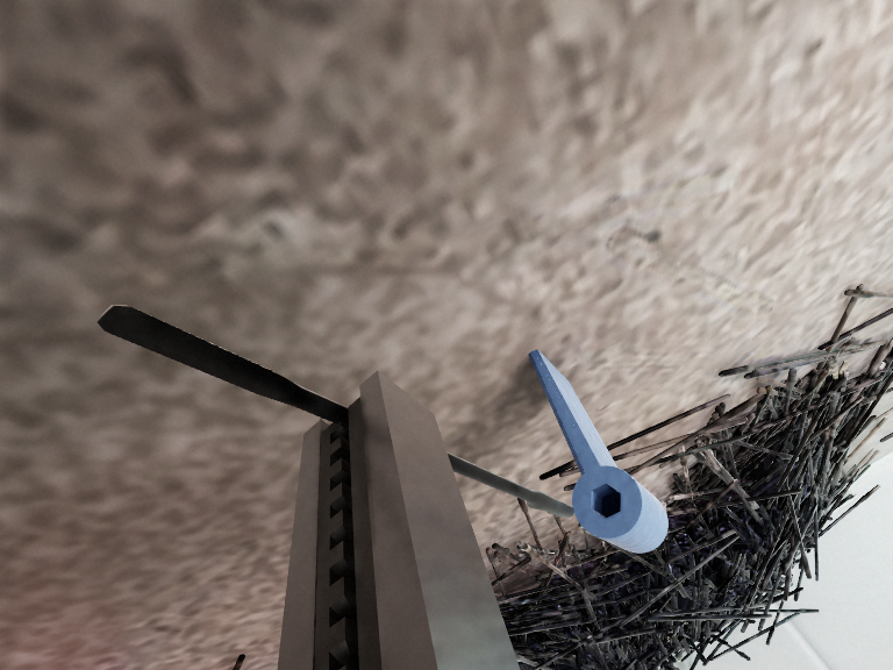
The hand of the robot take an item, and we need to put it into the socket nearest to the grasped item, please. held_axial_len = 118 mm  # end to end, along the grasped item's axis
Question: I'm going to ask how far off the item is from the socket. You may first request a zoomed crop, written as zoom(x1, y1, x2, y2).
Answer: zoom(490, 450, 640, 600)
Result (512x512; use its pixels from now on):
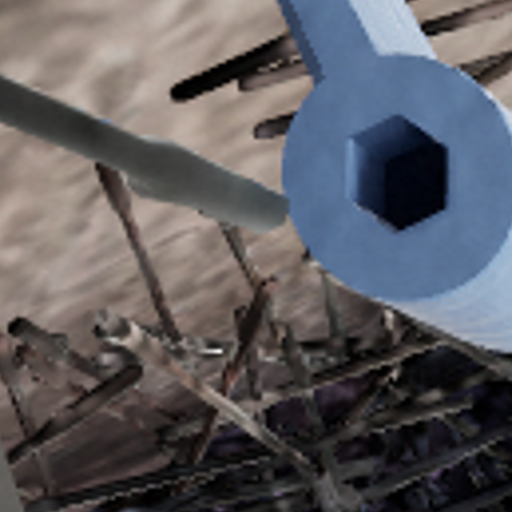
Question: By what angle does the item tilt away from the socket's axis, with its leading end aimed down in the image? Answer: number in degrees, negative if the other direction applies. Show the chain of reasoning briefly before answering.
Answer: Leading end at (273,214)
30 mm back along its center line: (107,142)
If it were straight, that would be at (108,131)
The difference has a component of 9.9 px down in the image
At about 15.49 px/mm, that's 9.9 / 15.49 = 0.6 mm
Its tail end leans asin(0.6 / 30) = 1° that way, so its leading end points up in the image
Answer: -1
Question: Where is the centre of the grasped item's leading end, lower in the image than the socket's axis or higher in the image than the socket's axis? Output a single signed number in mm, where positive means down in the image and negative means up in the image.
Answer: 7.8
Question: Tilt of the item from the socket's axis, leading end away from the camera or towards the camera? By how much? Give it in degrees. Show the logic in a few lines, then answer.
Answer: If it were straight, the item would be seen about 22° from end-on
It's seen about 22° from end-on
Its tail end leans 22 - 22 = 0°
Answer: 0°
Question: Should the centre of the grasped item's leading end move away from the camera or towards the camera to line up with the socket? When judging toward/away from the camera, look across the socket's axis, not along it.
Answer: Towards
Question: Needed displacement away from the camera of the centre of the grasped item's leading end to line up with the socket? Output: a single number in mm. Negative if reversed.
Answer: -2.2
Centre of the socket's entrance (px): (396,172)
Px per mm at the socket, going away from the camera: 12.2
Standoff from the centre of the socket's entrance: 13.8 mm
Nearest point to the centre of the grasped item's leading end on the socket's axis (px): (341,137)
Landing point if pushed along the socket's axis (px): (332,244)
